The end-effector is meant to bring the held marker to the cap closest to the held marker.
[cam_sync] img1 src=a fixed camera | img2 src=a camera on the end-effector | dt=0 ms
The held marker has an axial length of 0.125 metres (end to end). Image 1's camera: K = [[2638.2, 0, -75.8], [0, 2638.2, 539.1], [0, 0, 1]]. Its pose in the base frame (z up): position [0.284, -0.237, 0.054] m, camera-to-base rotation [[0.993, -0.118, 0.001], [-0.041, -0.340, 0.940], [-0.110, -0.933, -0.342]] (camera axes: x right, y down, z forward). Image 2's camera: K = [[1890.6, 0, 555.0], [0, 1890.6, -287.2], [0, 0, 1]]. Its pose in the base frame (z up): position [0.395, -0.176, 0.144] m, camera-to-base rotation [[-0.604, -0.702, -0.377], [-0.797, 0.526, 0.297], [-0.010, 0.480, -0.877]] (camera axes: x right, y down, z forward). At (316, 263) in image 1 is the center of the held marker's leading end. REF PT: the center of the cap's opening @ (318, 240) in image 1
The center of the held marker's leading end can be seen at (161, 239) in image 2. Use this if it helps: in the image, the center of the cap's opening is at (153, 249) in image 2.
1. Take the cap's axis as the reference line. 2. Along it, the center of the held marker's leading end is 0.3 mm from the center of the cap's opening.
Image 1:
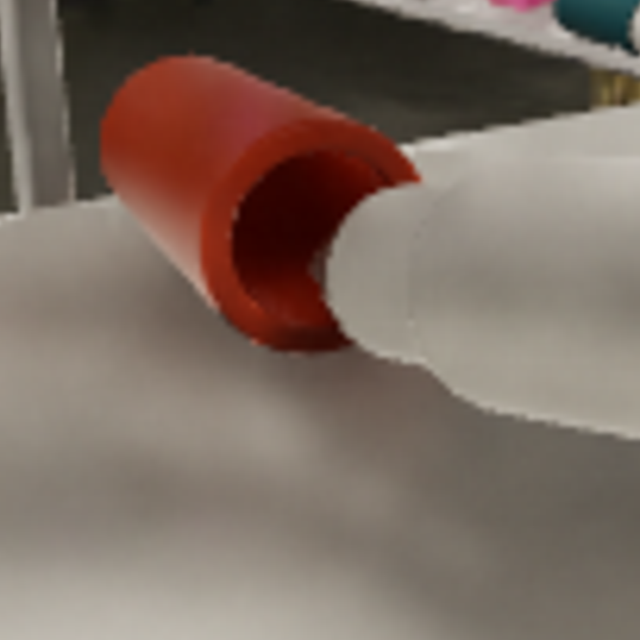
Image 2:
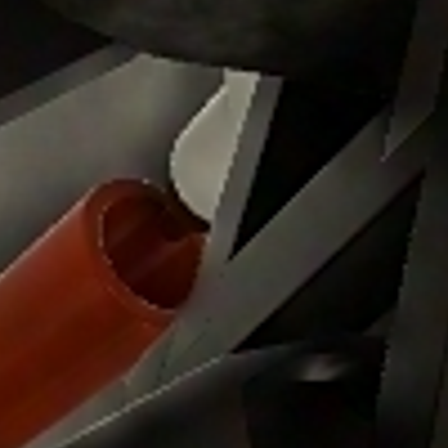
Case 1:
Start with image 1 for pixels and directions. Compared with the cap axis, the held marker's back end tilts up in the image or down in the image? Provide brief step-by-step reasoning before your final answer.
Leading end at (316, 263)
30 mm back along its center line: (552, 288)
If it were straight, that would be at (475, 383)
The difference has a component of 88.3 px up in the image
At about 16.97 px/mm, that's 88.3 / 16.97 = 5.2 mm
Its back end leans asin(5.2 / 30) = 10° that way, so its leading end points down in the image
=> up
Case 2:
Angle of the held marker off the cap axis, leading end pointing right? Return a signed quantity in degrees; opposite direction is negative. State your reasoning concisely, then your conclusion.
Leading end at (316, 263)
30 mm back along its center line: (552, 288)
If it were straight, that would be at (475, 383)
The difference has a component of 75.1 px right
At about 16.63 px/mm, that's 75.1 / 16.63 = 4.5 mm
Its back end leans asin(4.5 / 30) = 9° that way, so its leading end points left
=> -9
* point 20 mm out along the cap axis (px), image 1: (419, 312)
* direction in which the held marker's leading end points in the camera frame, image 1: [-0.31, -0.15, 0.94]
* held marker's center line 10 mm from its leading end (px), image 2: (210, 188)
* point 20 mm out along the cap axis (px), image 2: (291, 139)
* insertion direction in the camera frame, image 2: [-0.71, 0.61, 0.34]
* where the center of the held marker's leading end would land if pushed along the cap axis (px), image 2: (159, 240)
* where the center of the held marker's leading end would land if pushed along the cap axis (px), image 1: (315, 262)
